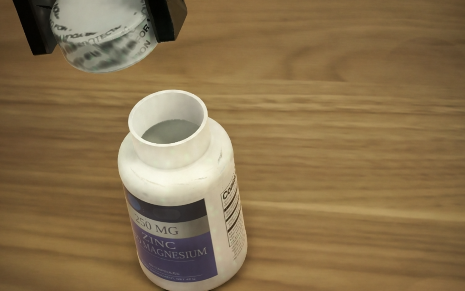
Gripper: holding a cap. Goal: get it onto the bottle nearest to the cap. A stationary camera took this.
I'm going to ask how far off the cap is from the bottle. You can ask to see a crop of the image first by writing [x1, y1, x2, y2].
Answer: [10, 0, 300, 290]
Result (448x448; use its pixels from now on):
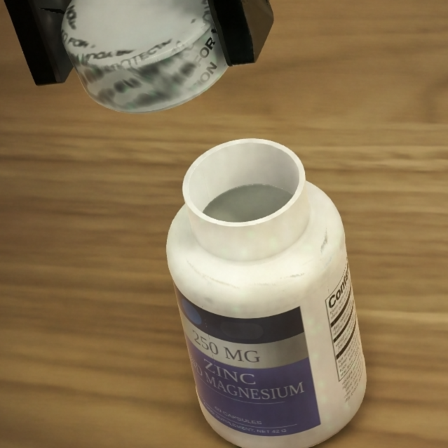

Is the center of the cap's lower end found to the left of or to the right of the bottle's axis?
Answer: Left

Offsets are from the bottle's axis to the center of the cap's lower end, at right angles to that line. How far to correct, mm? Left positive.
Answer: -14 mm

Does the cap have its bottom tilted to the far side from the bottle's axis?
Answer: No

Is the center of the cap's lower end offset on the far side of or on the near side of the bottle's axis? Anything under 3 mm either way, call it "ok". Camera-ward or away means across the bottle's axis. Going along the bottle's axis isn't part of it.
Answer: ok

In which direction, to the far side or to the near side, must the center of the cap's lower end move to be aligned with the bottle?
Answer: Far side

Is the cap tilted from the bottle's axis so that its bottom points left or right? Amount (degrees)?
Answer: 8.5° right

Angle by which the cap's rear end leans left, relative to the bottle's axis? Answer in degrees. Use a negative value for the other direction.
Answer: 8.5
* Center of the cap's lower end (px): [161, 59]
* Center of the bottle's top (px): [243, 181]
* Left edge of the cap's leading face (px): [83, 85]
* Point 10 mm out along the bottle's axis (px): [238, 153]
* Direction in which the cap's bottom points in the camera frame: [0.26, 0.69, 0.68]
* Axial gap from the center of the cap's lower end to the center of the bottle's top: 4.7 cm
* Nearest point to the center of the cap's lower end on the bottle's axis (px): [217, 43]
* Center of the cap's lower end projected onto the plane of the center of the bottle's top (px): [190, 197]
